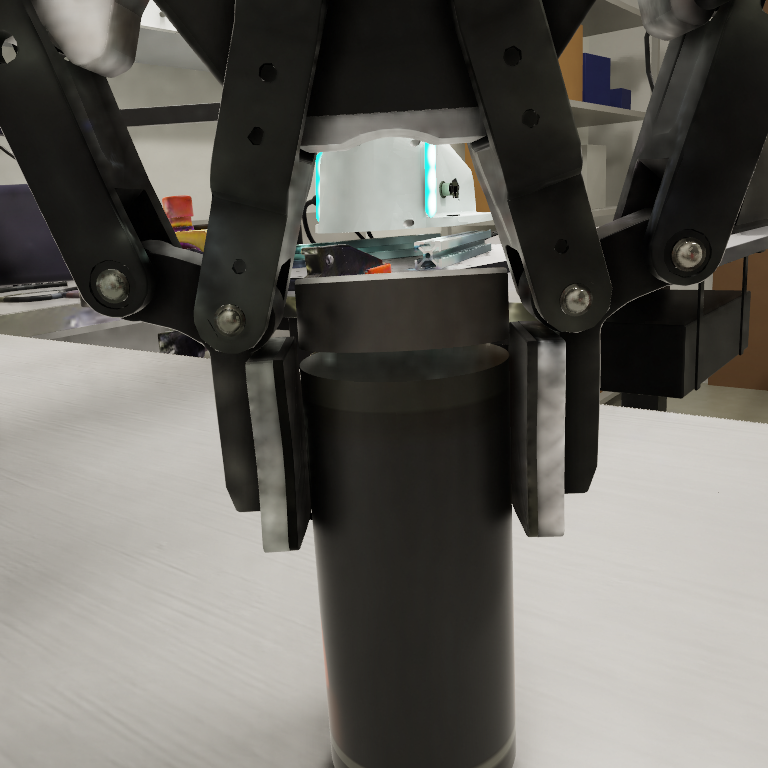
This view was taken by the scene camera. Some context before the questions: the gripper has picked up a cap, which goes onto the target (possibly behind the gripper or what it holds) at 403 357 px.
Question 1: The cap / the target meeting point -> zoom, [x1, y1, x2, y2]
[240, 180, 600, 540]
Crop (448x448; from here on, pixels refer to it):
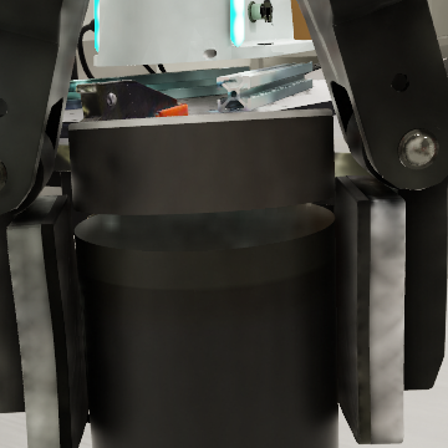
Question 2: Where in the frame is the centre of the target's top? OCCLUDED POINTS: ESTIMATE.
[203, 220]
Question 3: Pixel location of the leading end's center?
[203, 200]
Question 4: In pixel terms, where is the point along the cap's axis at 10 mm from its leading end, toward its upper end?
[200, 135]
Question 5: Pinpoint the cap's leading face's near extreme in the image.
[204, 212]
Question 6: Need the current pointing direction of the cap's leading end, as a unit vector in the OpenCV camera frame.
[0.06, 0.99, 0.14]
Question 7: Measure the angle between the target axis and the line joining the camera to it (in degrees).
78
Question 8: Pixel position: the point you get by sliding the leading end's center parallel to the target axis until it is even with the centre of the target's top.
[204, 219]
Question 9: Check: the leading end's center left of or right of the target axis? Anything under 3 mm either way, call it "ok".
ok
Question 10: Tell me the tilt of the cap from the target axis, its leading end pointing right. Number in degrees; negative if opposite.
0
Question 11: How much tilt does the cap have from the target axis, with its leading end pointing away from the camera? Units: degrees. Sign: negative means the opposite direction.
-6
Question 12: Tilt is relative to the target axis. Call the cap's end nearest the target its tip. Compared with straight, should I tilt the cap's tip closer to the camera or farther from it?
Farther from the camera.
